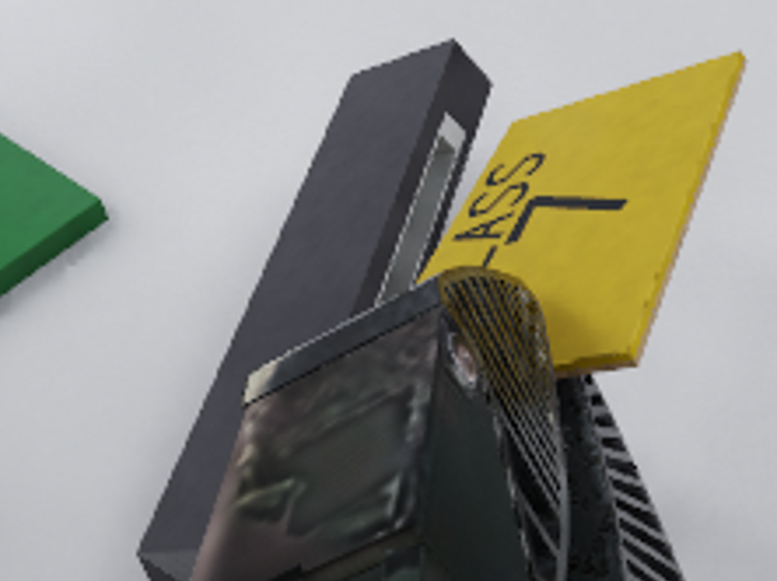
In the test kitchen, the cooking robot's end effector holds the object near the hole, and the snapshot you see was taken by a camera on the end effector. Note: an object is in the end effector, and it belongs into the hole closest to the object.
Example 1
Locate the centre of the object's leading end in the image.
[444, 247]

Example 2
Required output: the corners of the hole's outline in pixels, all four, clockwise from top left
[440, 133], [457, 151], [337, 496], [313, 479]

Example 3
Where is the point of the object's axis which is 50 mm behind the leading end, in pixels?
[697, 185]

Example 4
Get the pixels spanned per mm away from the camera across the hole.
3.7

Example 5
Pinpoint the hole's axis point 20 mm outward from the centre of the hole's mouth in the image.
[478, 278]

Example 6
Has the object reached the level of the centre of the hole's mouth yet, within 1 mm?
No

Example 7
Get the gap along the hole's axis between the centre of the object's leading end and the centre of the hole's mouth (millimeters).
17.1 mm

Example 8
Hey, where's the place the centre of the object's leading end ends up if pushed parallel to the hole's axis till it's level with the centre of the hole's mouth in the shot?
[373, 264]

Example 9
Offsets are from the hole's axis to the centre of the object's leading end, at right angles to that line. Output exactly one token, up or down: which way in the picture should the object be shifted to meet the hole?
down

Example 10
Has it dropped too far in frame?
No

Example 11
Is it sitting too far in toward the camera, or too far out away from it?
Too far in toward the camera

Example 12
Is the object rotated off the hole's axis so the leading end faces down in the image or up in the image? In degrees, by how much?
Down, 1°

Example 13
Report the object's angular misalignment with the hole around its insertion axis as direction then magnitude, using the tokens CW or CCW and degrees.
CW 13

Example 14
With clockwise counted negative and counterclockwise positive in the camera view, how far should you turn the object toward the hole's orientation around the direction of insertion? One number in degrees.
+13°
